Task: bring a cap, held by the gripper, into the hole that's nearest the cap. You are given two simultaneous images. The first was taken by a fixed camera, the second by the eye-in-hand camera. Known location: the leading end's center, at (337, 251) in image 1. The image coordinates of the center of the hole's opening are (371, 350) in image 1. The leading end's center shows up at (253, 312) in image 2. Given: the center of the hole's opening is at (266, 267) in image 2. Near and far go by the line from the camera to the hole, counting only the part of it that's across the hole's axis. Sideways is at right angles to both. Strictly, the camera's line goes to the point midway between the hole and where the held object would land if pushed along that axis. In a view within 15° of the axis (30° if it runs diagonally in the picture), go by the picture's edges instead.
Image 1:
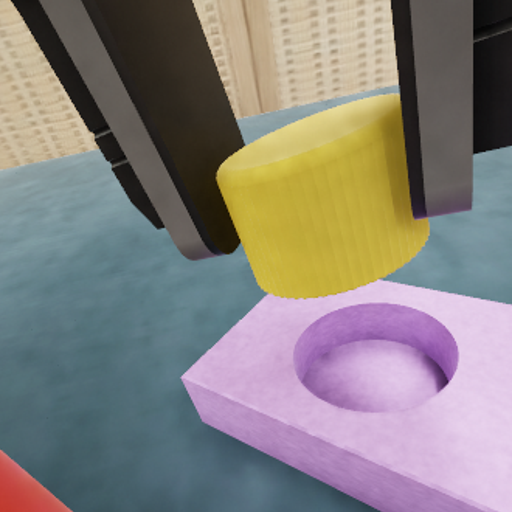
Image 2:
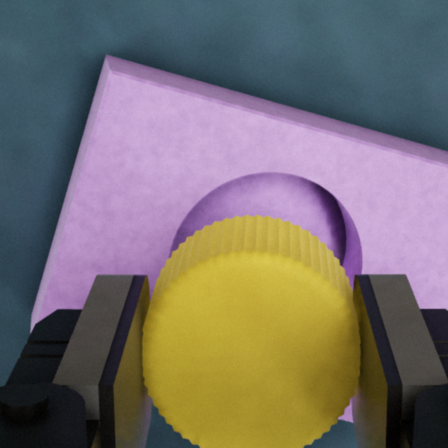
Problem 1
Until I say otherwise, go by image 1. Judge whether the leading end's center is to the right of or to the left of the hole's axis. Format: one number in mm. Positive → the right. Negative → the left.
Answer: -5.4
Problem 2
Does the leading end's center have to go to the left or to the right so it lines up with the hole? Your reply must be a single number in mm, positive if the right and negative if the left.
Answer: +5.4
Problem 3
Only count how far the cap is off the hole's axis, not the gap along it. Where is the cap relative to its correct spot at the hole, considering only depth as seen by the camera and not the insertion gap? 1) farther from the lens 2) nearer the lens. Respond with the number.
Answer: 1
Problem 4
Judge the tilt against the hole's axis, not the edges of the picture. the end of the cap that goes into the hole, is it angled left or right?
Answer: right
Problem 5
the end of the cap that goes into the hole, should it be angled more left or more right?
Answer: left
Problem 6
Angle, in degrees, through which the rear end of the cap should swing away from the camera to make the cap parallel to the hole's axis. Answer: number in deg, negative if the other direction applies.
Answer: -4
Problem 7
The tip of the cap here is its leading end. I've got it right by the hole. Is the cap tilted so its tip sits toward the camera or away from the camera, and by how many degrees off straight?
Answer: Tip toward the camera, 4°
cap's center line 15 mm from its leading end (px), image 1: (313, 158)
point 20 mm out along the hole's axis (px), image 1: (371, 261)
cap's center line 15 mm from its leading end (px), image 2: (251, 350)
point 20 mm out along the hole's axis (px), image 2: (289, 312)
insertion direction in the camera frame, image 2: [-0.15, -0.24, 0.96]
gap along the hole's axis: 21.4 mm
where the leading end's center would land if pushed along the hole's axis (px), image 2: (231, 264)
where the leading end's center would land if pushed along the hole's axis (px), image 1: (344, 345)
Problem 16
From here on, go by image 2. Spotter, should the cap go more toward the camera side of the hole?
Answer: No
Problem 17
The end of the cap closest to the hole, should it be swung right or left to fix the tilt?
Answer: It should be swung left.
